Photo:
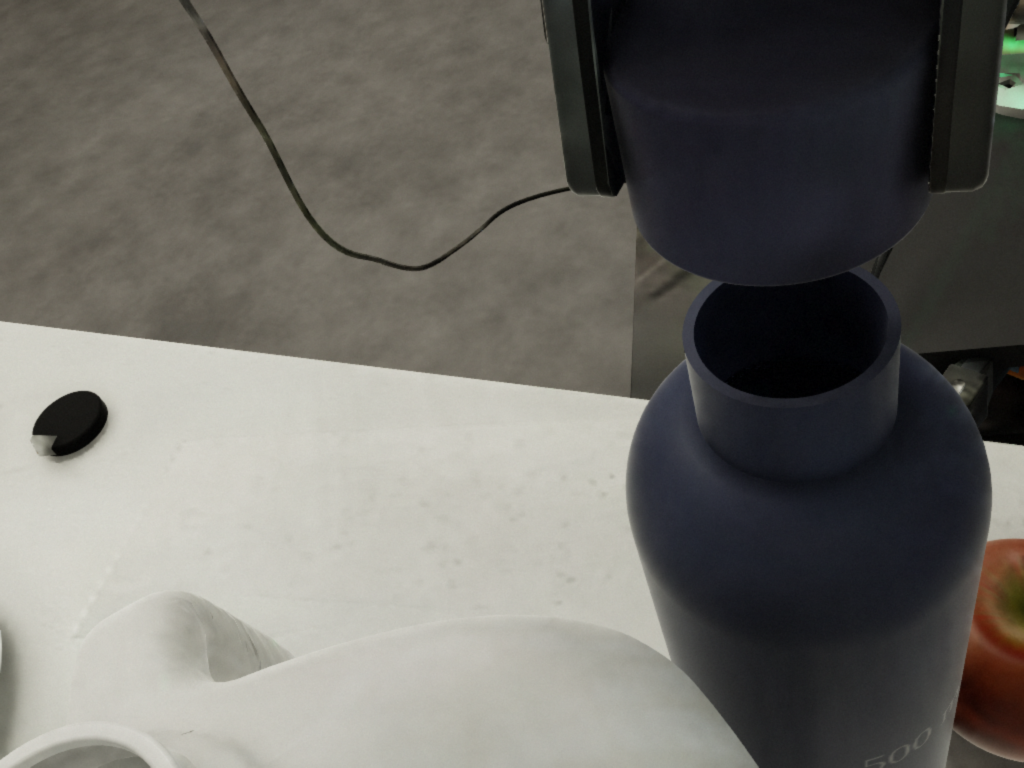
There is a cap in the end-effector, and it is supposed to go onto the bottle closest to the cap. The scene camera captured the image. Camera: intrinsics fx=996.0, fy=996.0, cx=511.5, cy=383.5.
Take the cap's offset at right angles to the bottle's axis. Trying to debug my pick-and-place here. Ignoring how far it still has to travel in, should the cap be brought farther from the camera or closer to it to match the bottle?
Farther
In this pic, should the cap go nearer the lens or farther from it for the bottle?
Farther
